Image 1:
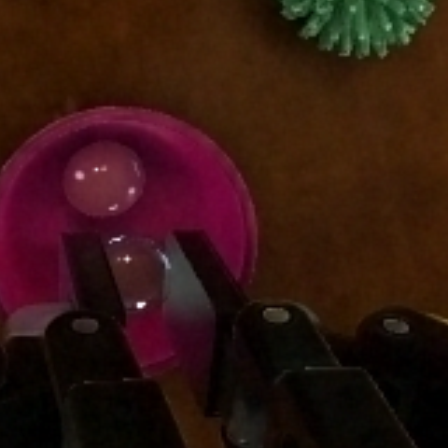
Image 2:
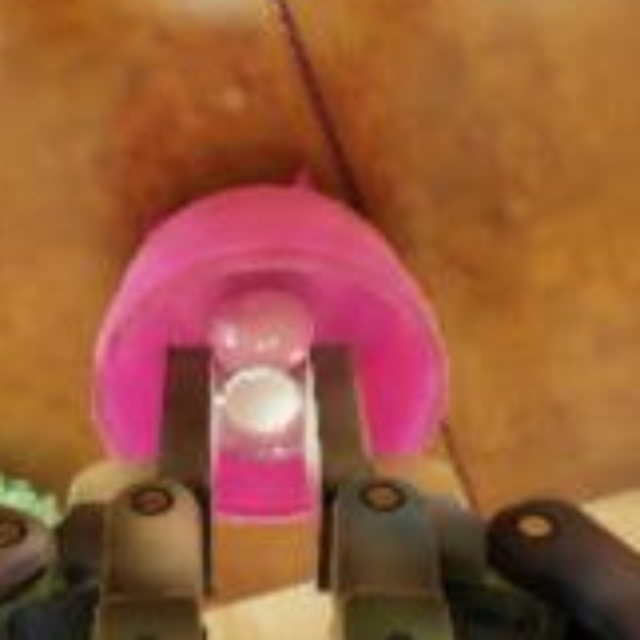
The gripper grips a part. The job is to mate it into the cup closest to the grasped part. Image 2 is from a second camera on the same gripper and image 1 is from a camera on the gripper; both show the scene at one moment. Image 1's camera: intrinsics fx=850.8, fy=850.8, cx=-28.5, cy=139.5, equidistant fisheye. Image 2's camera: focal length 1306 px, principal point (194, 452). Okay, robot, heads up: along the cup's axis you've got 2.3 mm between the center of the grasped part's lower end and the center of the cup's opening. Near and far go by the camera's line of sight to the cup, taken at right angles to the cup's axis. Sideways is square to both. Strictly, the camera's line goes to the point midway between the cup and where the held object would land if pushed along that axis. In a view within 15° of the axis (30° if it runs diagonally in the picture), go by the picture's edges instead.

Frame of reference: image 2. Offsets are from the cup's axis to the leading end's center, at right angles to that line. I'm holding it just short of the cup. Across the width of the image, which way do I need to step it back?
To the right.

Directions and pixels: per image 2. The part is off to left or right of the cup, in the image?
Left

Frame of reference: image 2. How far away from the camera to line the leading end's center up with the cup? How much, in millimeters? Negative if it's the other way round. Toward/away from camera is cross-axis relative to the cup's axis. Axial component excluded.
+2.9

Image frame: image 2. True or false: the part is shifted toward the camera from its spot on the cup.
True

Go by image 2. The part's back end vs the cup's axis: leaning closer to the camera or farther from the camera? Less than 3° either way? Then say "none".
Closer

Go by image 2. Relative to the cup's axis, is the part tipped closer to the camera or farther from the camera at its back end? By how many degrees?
Closer, 12°
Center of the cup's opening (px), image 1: (120, 252)
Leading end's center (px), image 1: (127, 268)
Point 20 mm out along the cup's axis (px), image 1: (134, 281)
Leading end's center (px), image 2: (263, 401)
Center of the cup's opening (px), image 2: (270, 404)
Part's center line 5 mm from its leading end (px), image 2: (263, 417)
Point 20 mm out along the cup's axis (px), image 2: (277, 492)
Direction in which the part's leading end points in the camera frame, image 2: [0.03, -0.53, 0.84]
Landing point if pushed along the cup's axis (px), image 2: (262, 391)
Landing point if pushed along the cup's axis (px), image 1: (126, 265)

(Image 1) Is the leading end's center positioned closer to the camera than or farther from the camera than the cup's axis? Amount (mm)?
Farther, 3.1 mm

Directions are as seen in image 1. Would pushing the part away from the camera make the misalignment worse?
Yes
